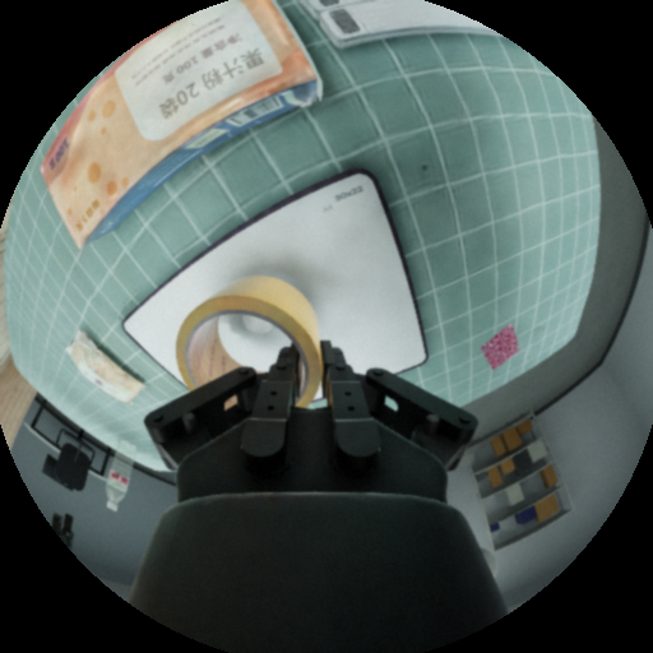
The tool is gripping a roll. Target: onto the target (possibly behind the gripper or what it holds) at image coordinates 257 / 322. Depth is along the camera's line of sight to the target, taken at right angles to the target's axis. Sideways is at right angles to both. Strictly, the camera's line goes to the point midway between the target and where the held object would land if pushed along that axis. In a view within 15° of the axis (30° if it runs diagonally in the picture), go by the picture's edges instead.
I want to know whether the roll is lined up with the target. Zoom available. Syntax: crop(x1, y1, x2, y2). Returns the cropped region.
crop(190, 240, 360, 410)
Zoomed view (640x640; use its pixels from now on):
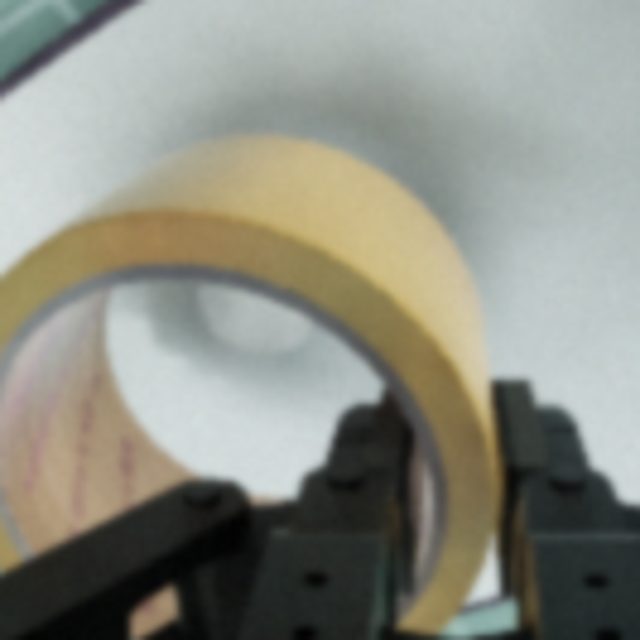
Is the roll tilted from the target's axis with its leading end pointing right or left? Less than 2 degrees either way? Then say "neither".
right
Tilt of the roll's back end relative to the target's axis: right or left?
left
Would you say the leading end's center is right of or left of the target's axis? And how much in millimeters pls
right, 4.5 mm
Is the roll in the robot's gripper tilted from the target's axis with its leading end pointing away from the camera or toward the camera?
away
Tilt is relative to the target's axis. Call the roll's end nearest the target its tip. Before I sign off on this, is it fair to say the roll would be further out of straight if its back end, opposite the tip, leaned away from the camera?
No
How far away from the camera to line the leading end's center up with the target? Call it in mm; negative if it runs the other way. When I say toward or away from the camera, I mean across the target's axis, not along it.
2.0
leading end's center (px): (267, 353)
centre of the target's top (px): (256, 313)
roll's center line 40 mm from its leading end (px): (223, 448)
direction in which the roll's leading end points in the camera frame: [-0.06, -0.39, 0.92]
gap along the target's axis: 14.4 mm
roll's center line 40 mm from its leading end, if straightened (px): (237, 495)
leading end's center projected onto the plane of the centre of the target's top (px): (276, 311)
